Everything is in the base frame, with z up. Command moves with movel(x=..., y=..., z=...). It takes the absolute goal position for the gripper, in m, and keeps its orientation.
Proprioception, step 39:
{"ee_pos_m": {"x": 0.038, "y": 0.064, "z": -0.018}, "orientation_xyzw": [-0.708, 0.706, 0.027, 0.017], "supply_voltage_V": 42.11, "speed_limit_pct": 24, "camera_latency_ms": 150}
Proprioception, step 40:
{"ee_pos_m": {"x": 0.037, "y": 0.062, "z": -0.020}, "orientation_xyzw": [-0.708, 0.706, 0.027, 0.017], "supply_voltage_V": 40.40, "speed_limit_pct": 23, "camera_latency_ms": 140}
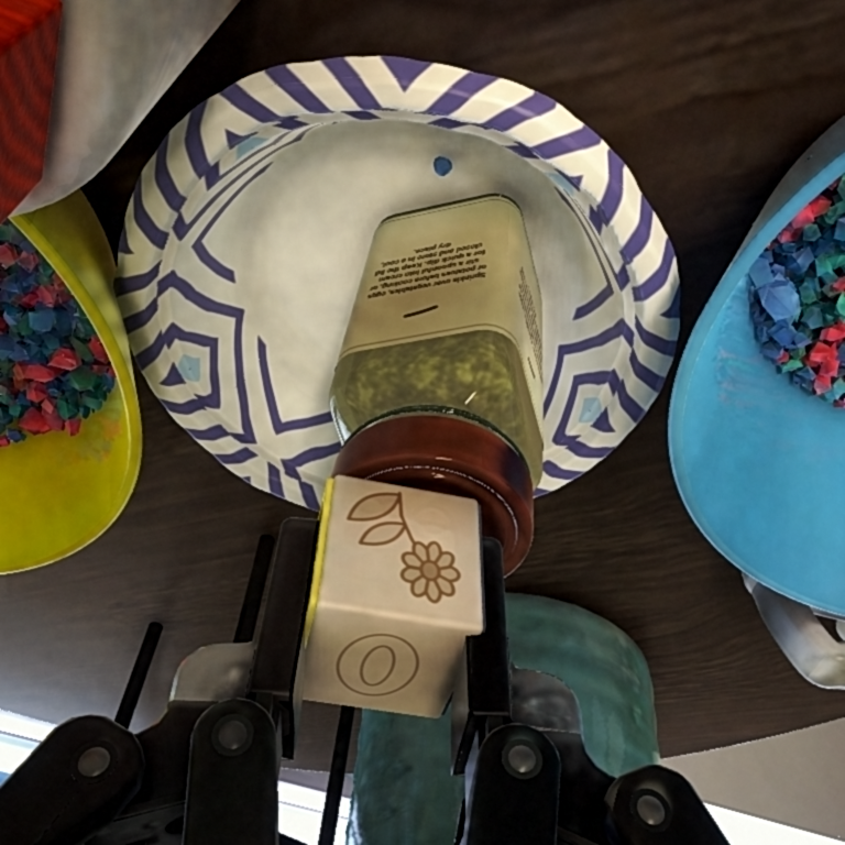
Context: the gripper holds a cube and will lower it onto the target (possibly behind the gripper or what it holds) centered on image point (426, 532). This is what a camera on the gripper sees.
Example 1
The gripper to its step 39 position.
movel(x=0.038, y=0.064, z=-0.018)

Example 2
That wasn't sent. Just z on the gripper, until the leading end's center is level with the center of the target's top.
movel(x=0.037, y=0.062, z=-0.024)

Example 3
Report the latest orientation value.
[-0.708, 0.706, 0.027, 0.017]

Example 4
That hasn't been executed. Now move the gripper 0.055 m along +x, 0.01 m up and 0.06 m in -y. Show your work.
Now at {"x": 0.037, "y": 0.062, "z": -0.020}
Move by {"x": 0.055, "y": -0.060, "z": 0.010}
x: 0.037 + 0.055 = 0.092
y: 0.062 - 0.060 = 0.002
z: -0.020 + 0.010 = -0.010
Answer: movel(x=0.092, y=0.002, z=-0.010)
